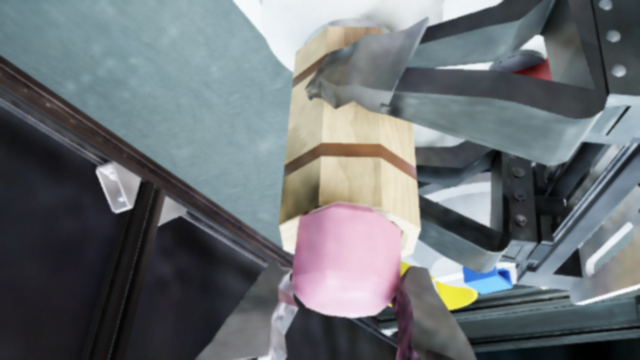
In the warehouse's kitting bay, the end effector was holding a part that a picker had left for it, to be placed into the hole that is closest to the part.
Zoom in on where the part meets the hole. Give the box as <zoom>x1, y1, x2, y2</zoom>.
<zoom>210, 70, 500, 360</zoom>
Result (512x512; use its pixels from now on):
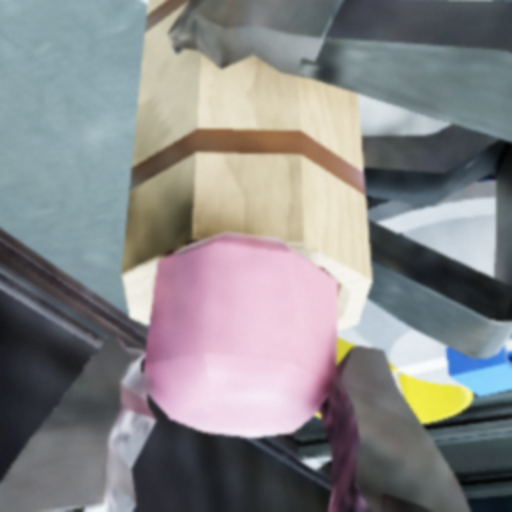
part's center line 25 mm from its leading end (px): (234, 418)
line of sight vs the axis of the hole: 64°
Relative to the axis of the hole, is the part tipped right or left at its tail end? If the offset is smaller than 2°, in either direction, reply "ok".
left
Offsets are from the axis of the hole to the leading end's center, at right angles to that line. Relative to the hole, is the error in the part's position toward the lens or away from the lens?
Toward the lens
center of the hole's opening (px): (243, 301)
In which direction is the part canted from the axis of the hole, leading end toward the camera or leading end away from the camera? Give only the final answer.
toward
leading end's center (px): (245, 261)
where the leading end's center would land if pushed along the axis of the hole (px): (245, 249)
